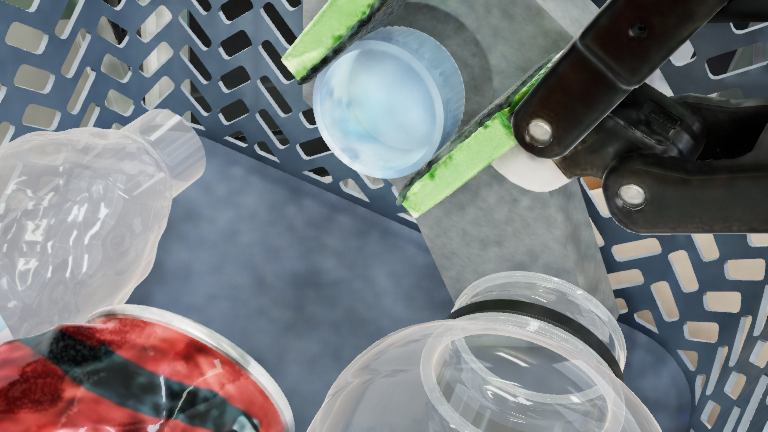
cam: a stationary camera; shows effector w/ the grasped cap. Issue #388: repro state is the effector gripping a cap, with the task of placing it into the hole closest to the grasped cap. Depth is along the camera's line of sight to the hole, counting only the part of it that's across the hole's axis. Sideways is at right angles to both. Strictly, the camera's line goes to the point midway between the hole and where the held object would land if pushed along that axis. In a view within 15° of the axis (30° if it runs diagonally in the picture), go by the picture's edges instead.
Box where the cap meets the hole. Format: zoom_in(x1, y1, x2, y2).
zoom_in(340, 0, 590, 250)
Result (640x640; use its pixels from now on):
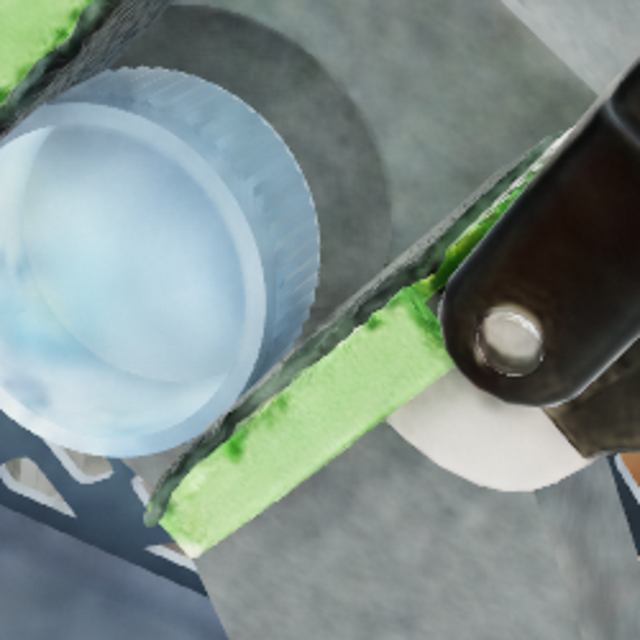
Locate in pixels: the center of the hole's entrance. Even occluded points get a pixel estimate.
[215, 187]
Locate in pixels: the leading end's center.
[167, 232]
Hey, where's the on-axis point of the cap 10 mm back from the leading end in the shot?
[122, 264]
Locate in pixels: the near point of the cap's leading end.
[281, 127]
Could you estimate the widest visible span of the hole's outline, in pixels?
382
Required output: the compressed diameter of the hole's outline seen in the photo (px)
303
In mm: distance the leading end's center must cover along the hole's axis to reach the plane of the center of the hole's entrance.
10 mm
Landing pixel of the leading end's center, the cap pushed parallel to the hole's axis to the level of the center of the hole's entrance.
[216, 186]
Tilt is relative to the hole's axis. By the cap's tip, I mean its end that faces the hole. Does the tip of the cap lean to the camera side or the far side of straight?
It leans to the far side, by 12°.
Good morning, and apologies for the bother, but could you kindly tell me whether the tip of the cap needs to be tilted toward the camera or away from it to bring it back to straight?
Toward
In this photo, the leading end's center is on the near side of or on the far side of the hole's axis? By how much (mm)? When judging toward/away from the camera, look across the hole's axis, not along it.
0 mm
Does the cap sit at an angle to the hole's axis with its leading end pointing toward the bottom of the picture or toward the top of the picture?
Down
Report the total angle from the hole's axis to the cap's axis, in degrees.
13
